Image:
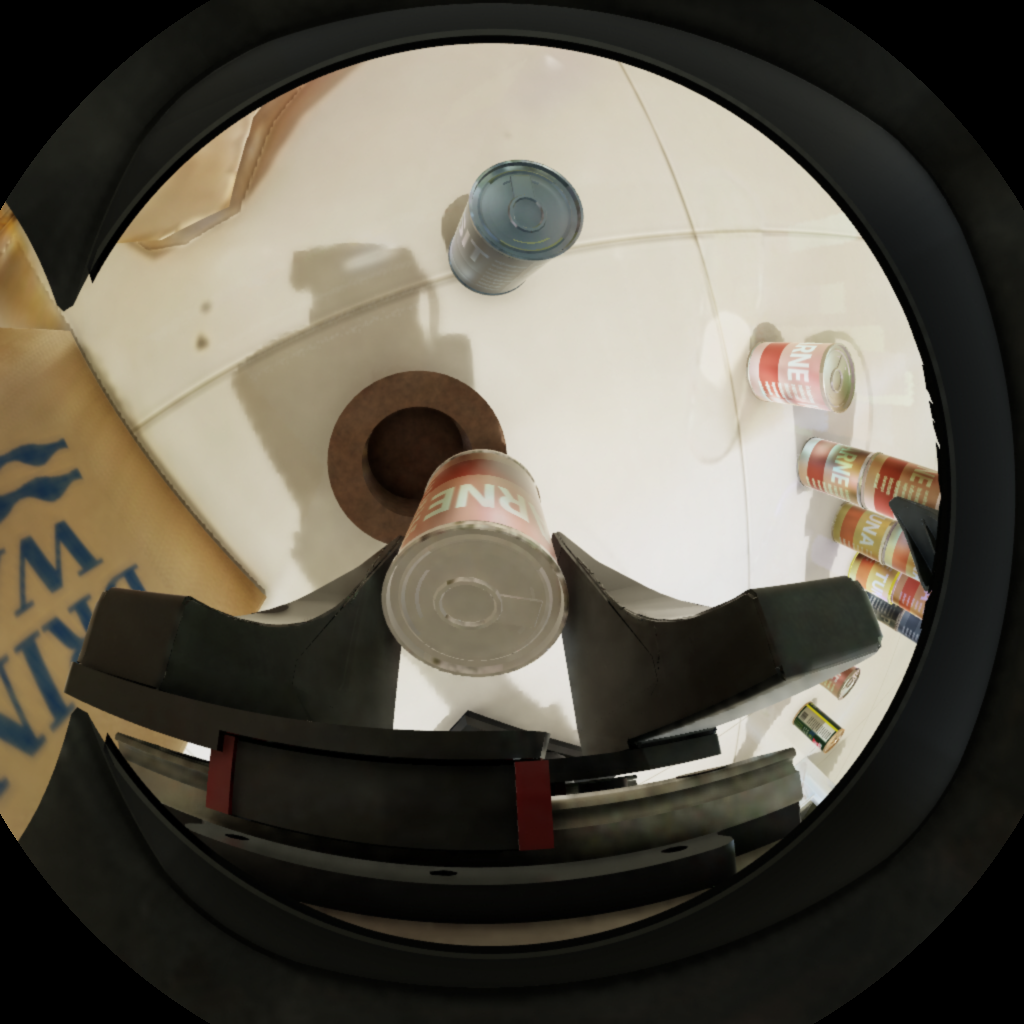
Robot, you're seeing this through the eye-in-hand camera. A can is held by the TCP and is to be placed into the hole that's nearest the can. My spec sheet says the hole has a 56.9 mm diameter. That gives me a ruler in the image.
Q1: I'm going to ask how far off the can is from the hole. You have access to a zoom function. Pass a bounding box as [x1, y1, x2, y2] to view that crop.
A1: [350, 360, 730, 740]
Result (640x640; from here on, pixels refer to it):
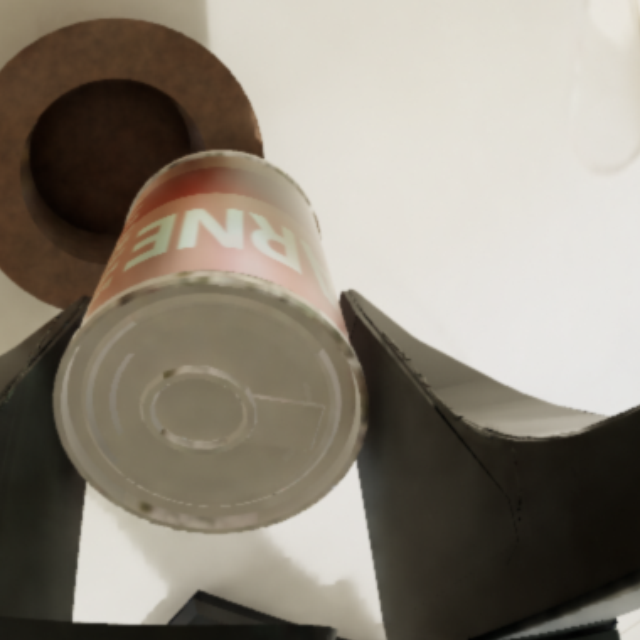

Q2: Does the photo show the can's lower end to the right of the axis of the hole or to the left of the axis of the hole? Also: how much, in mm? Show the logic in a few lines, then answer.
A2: Leading end at (221, 246), hole at (114, 174)
Gap along the axis ≈ 28.8 mm
Pushed straight in, it lands at (204, 219)
Its miss has a component of 87.5 px right
Scale that way ≈ 3.27 px/mm
Offset = 87.5 / 3.27 = 26.8 mm
Answer: Right, 26.8 mm

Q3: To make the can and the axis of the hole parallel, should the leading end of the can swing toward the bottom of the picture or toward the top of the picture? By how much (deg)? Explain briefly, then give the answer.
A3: Leading end at (221, 246)
50 mm back along its center line: (216, 335)
If it were straight, that would be at (269, 316)
The difference has a component of 16.5 px toward the bottom of the picture
At about 4.47 px/mm, that's 16.5 / 4.47 = 3.7 mm
Its tail end leans asin(3.7 / 50) = 4° that way, so its leading end points toward the top of the picture
Answer: Down, 4°

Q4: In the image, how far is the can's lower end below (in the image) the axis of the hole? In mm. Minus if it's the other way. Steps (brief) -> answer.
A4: Leading end at (221, 246), hole at (114, 174)
Gap along the axis ≈ 28.8 mm
Pushed straight in, it lands at (204, 219)
Its miss has a component of 51.7 px toward the bottom of the picture
Scale that way ≈ 3.21 px/mm
Offset = 51.7 / 3.21 = 16.1 mm
Answer: 16.1

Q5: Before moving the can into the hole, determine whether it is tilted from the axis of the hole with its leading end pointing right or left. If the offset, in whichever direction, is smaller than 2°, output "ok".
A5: Right
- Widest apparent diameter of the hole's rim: 189 px
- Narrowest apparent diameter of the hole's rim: 184 px
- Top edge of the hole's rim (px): (110, 78)
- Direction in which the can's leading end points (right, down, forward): [-0.04, -0.38, 0.92]
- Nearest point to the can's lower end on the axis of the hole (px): (119, 194)
